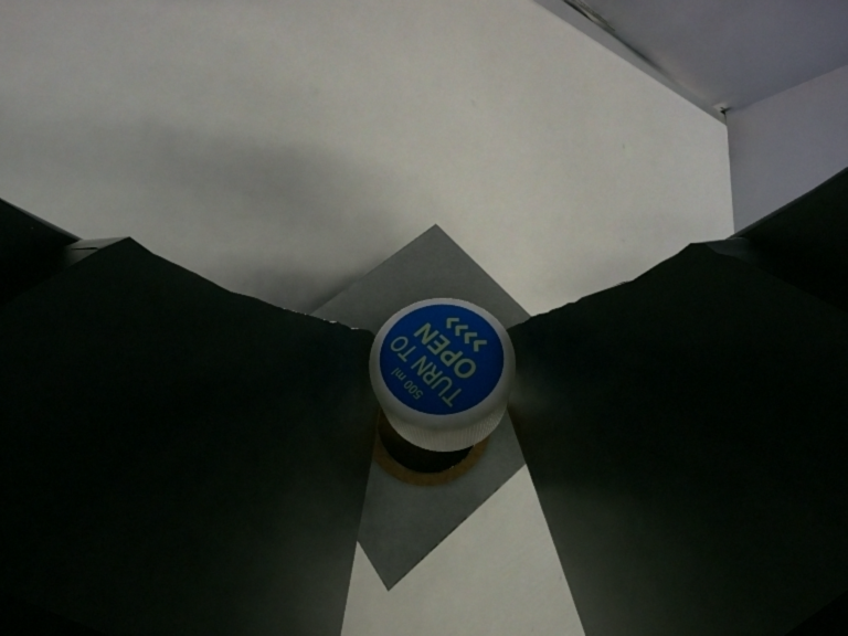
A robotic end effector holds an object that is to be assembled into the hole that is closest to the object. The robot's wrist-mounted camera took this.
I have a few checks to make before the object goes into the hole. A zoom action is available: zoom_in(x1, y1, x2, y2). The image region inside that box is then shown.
zoom_in(300, 250, 600, 550)
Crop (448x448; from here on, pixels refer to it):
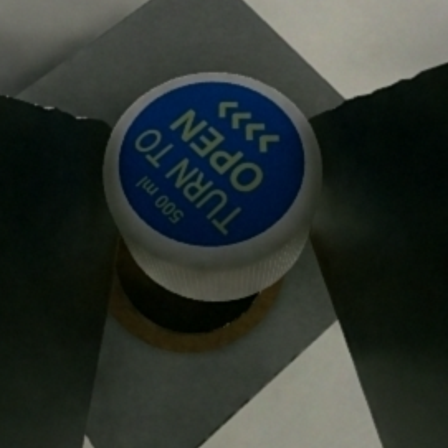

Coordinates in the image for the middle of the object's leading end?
[214, 203]

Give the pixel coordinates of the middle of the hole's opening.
[187, 244]

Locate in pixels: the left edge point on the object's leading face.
[120, 204]

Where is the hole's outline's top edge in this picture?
[187, 162]

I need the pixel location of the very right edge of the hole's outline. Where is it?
[272, 243]

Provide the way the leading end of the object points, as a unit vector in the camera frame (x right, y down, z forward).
[0.08, 0.56, 0.82]

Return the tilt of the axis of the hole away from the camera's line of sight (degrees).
7.7

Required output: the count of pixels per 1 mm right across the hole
5.0

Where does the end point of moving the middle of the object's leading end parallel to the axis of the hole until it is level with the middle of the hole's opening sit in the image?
[218, 224]

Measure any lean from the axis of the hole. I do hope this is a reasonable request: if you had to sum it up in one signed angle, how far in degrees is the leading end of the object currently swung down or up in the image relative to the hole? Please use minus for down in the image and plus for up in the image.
-12.6°

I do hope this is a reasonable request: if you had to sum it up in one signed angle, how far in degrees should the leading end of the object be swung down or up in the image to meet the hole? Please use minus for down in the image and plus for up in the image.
+12.6°

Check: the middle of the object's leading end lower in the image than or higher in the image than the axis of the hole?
higher

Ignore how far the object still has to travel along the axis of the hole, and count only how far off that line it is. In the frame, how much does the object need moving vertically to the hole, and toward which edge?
3.7 mm, toward the bottom edge

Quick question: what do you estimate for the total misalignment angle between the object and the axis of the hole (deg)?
12.6
